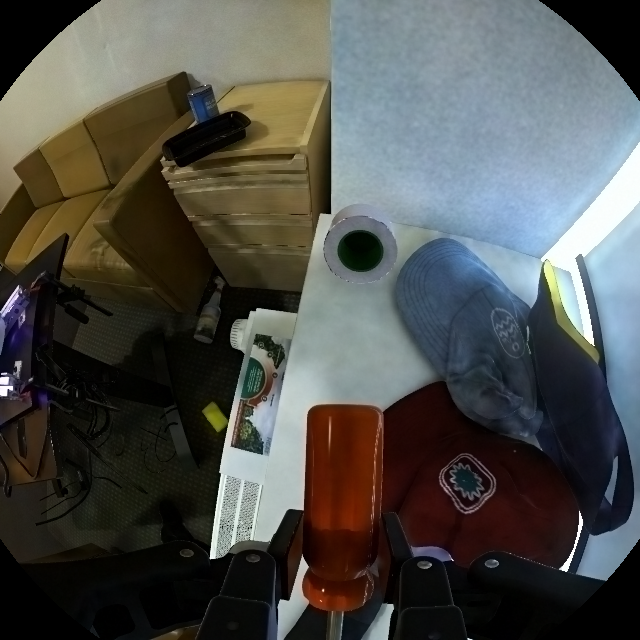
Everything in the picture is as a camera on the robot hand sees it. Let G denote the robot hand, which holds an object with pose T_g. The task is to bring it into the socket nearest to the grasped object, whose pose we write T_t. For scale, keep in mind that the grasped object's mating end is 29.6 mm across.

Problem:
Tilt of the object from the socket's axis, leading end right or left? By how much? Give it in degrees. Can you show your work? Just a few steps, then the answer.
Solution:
Leading end at [345, 405]
50 mm back along its center line: [341, 525]
If it were straight, that would be at [328, 535]
The difference has a component of 12.0 px right
At about 2.92 px/mm, that's 12.0 / 2.92 = 4.1 mm
Its rear end leans asin(4.1 / 50) = 5° that way, so its leading end points left
=> 5° left
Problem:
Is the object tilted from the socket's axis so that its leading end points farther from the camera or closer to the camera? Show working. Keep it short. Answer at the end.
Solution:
If it were straight, the object would be seen about 56° from end-on
It's seen about 87° from end-on
Its rear end leans 87 - 56 = 31° farther from the camera, so its leading end points closer to the camera
=> Closer
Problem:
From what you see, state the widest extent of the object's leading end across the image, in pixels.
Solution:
69
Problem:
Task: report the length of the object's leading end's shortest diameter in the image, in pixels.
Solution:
4
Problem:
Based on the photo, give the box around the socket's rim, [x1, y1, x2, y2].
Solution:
[339, 232, 381, 269]
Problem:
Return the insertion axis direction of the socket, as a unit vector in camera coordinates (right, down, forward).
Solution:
[0.15, -0.60, 0.78]
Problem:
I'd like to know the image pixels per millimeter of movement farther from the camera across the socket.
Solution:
1.1
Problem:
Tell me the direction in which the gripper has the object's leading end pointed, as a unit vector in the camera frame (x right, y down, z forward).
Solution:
[0.03, -0.93, 0.36]
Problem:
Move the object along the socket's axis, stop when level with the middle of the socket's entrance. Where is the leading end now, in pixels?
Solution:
[358, 250]
